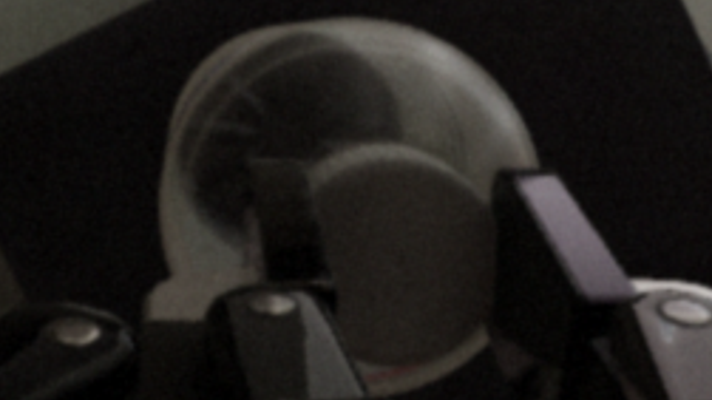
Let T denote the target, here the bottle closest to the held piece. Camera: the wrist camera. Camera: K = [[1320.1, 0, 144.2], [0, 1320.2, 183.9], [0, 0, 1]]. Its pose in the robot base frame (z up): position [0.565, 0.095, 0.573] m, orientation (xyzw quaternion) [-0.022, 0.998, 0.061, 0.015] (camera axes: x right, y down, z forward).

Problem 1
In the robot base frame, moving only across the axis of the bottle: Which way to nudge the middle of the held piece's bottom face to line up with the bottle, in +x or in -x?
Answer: -x
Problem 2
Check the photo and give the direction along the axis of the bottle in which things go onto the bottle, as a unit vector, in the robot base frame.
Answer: [0.00, 0.00, -1.00]
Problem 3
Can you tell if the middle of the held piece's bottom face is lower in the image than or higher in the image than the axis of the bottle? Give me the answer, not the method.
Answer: higher
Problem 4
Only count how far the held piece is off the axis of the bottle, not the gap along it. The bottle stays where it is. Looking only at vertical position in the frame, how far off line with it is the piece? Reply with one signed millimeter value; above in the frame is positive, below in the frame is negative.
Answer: +1 mm
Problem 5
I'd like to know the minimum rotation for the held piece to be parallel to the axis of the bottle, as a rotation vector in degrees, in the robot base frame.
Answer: [0, 0, 0]
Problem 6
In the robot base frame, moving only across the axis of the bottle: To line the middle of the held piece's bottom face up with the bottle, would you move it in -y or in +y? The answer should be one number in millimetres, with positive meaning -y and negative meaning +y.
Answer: -1
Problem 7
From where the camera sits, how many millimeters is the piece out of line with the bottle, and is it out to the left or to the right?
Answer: 2 mm, to the left
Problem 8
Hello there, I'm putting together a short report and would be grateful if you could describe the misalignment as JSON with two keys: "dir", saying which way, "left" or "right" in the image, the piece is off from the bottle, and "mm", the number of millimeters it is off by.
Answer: {"dir": "left", "mm": 2}
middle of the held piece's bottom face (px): [380, 246]
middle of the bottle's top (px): [379, 241]
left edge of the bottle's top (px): [278, 240]
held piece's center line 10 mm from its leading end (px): [393, 259]
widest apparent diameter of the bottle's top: 203 px
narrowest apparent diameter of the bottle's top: 196 px
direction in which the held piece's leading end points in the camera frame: [0.02, -0.11, 0.99]
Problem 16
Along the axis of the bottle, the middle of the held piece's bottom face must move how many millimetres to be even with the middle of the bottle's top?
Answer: Hard to tell from nearly end-on: probably 10 to 30 mm. A side view would settle it.
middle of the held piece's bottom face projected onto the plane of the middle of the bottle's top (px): [367, 231]
